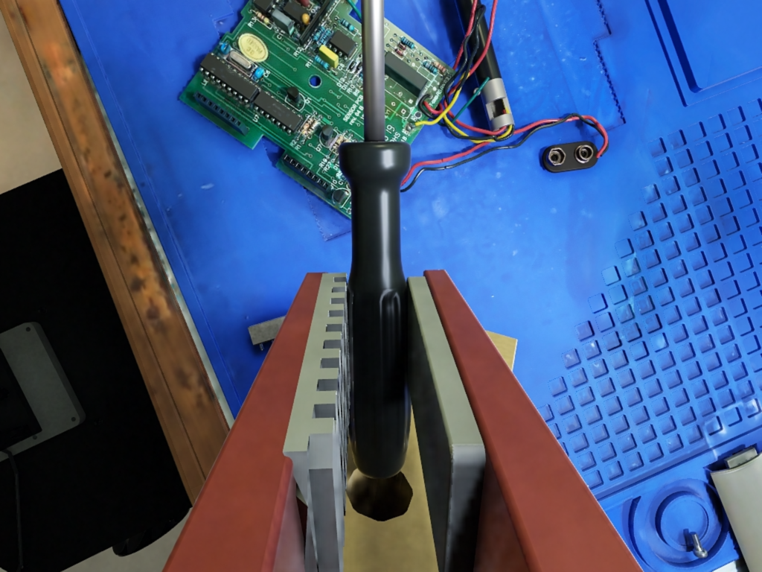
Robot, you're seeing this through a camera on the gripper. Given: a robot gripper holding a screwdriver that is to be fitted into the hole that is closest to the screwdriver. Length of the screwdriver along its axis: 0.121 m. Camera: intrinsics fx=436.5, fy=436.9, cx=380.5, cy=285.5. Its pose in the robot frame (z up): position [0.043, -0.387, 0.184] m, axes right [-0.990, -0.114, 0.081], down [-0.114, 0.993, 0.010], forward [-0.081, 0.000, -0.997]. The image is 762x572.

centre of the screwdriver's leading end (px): (379, 466)
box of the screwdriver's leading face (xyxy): [355, 449, 404, 484]
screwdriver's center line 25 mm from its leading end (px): (378, 348)
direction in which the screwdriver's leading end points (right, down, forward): [0.01, 0.95, 0.32]
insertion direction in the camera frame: [-0.12, 0.90, 0.43]
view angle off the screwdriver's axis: 49 degrees
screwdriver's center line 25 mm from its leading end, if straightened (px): (398, 358)
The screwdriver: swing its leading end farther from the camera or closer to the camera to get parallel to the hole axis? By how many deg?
6 degrees farther
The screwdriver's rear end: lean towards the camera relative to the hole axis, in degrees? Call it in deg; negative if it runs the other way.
-6
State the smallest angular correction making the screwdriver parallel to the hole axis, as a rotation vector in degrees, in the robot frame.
[-7, -3, -7]
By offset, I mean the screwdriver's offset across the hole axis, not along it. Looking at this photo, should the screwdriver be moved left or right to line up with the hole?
It should be moved right.
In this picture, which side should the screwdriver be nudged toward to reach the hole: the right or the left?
It should be nudged toward the right.
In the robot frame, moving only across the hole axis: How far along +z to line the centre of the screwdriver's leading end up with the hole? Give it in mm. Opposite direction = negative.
2
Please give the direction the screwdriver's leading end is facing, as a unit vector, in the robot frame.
[-0.14, 0.94, -0.31]
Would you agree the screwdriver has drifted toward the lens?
No
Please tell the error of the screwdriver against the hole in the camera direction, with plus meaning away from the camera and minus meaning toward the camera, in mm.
+2 mm
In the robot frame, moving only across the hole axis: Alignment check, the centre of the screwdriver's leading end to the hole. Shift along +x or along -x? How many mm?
0 mm
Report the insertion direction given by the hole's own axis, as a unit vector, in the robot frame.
[-0.01, 0.90, -0.43]
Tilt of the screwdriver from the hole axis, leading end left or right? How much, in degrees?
9 degrees right
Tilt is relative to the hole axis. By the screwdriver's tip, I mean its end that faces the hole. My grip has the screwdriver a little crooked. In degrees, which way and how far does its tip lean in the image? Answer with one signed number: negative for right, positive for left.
-9°
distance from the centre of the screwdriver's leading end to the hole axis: 2 mm
